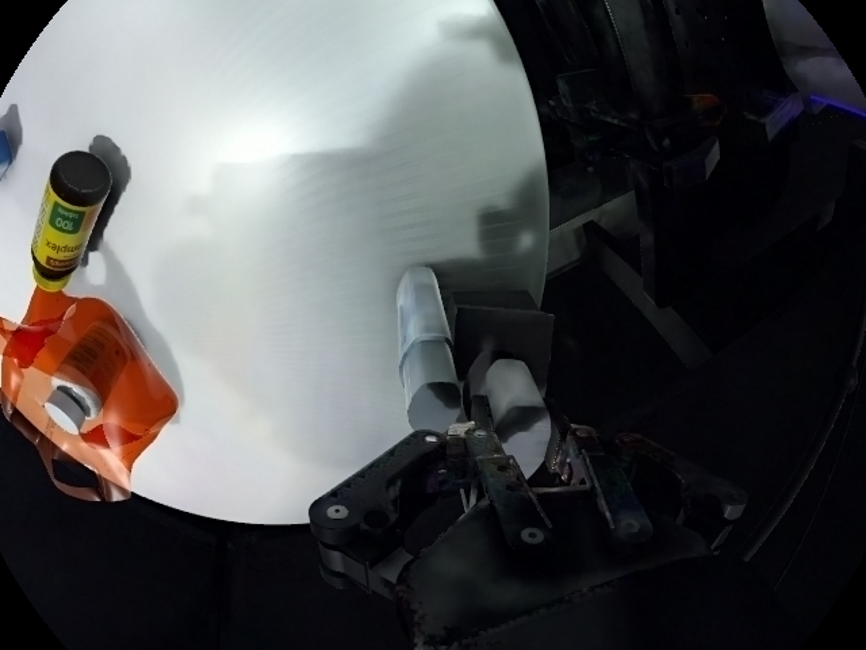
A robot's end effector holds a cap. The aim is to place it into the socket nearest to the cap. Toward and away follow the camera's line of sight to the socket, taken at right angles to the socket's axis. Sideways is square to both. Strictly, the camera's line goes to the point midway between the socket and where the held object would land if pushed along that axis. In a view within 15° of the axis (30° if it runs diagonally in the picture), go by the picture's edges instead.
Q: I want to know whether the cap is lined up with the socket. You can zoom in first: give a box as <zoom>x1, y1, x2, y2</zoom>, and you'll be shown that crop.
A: <zoom>420, 290, 600, 470</zoom>
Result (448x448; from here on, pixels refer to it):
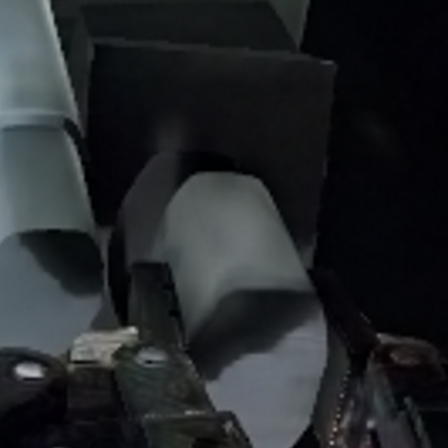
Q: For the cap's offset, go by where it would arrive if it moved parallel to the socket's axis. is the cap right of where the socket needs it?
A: yes
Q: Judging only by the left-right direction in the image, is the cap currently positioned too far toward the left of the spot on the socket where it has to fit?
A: No
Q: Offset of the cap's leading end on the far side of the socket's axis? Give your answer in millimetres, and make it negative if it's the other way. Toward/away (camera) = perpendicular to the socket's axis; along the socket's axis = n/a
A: 0.0
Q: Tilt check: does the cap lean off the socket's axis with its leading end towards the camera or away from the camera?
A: Towards
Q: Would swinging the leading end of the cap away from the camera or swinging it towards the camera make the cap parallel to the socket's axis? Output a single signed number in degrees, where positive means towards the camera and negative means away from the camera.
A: -11
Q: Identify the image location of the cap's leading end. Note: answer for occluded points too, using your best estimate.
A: (209, 266)
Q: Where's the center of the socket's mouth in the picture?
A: (183, 257)
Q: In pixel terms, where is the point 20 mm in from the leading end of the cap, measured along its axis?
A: (224, 316)
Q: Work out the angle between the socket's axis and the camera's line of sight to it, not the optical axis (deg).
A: 20
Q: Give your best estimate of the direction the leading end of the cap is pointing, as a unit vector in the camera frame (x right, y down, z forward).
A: [0.03, -0.32, 0.95]
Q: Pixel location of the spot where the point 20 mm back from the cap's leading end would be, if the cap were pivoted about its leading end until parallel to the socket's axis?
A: (224, 298)
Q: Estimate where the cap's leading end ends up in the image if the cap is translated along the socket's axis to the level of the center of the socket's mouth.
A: (201, 249)
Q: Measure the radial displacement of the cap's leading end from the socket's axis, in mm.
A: 4.7
